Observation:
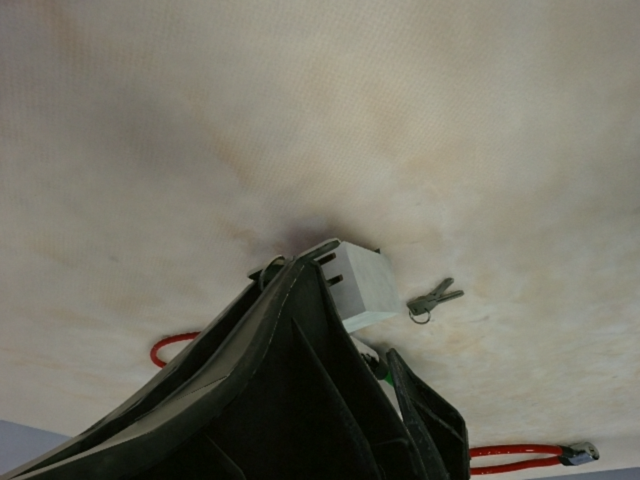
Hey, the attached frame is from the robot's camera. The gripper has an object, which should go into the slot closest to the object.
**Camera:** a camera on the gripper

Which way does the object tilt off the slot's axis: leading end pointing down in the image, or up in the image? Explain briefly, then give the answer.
Leading end at (328, 286)
30 mm back along its center line: (287, 272)
If it were straight, that would be at (289, 280)
The difference has a component of 7.3 px up in the image
At about 2.46 px/mm, that's 7.3 / 2.46 = 3.0 mm
Its rear end leans asin(3.0 / 30) = 6° that way, so its leading end points down in the image
Final answer: down
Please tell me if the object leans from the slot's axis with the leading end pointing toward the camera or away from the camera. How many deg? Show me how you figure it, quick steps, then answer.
Leading end at (328, 286)
30 mm back along its center line: (287, 272)
If it were straight, that would be at (289, 280)
The difference has a component of 2.7 px away from the camera
At about 1.9 px/mm, that's 2.7 / 1.9 = 1.4 mm
Its rear end leans asin(1.4 / 30) = 3° that way, so its leading end points toward the camera
Final answer: toward, 3°
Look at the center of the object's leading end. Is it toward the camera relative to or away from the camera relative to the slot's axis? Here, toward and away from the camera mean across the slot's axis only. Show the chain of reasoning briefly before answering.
Leading end at (328, 286), slot at (324, 285)
Gap along the axis ≈ 1.0 mm
Pushed straight in, it lands at (329, 286)
Its miss has a component of 5.2 px toward the camera
Scale that way ≈ 1.74 px/mm
Offset = 5.2 / 1.74 = 3.0 mm
Final answer: toward
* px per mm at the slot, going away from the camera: 1.7
